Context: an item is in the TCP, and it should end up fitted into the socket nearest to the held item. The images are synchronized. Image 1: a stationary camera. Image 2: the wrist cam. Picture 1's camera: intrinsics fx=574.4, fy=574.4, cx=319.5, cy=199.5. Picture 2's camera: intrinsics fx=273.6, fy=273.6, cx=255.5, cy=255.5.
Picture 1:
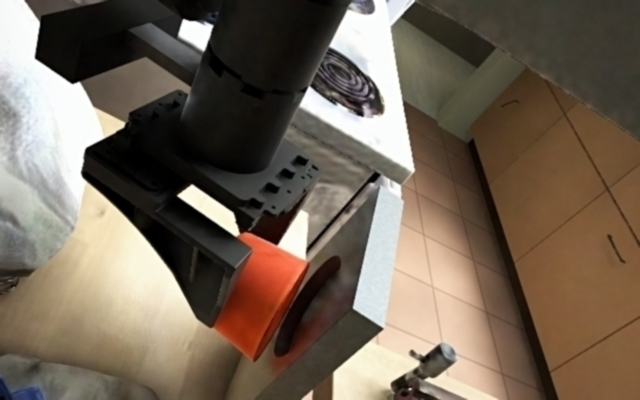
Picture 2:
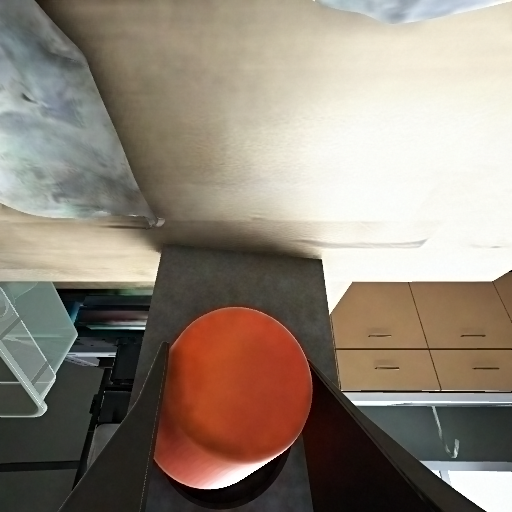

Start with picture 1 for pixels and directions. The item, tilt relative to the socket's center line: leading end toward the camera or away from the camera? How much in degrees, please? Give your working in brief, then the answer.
If it were straight, the item would be seen about 78° from end-on
It's seen about 94° from end-on
Its tail end leans 94 - 78 = 16° away from the camera, so its leading end points toward the camera
Final answer: 16° toward
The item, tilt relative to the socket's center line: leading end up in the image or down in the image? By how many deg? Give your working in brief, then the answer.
Leading end at [282, 311]
30 mm back along its center line: [243, 289]
If it were straight, that would be at [244, 287]
The difference has a component of 2.4 px down in the image
At about 1.56 px/mm, that's 2.4 / 1.56 = 1.5 mm
Its tail end leans asin(1.5 / 30) = 3° that way, so its leading end points up in the image
Final answer: 3° up
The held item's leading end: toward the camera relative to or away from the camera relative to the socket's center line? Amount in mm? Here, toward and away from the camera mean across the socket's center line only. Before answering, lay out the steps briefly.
Leading end at [282, 311], socket at [306, 304]
Gap along the axis ≈ 11.4 mm
Pushed straight in, it lands at [297, 320]
Its miss has a component of 0.1 px toward the camera
Scale that way ≈ 0.37 px/mm
Offset = 0.1 / 0.37 = 0.3 mm
Final answer: 0.3 mm toward
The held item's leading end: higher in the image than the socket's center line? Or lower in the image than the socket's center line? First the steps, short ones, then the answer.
Leading end at [282, 311], socket at [306, 304]
Gap along the axis ≈ 11.4 mm
Pushed straight in, it lands at [297, 320]
Its miss has a component of 18.6 px down in the image
Scale that way ≈ 1.54 px/mm
Offset = 18.6 / 1.54 = 12.1 mm
Final answer: Lower
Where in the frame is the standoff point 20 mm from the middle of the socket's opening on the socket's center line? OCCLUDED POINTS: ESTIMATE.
[281, 288]
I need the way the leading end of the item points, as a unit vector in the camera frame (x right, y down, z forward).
[0.88, 0.47, -0.10]
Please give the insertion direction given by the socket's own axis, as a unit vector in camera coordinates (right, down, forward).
[0.82, 0.55, 0.16]
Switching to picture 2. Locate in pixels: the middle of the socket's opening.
[227, 418]
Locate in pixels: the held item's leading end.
[214, 399]
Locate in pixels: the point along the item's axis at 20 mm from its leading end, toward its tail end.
[224, 387]
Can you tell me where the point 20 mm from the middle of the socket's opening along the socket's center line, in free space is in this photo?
[231, 418]
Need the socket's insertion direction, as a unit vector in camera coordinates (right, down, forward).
[-0.18, 0.50, 0.85]
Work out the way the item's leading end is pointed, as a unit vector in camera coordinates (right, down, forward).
[-0.33, 0.66, 0.67]
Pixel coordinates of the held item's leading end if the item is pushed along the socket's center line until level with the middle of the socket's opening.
[213, 401]
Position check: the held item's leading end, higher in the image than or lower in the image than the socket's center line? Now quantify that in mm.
8.4 mm higher
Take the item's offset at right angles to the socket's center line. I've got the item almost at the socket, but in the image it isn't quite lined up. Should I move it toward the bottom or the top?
bottom
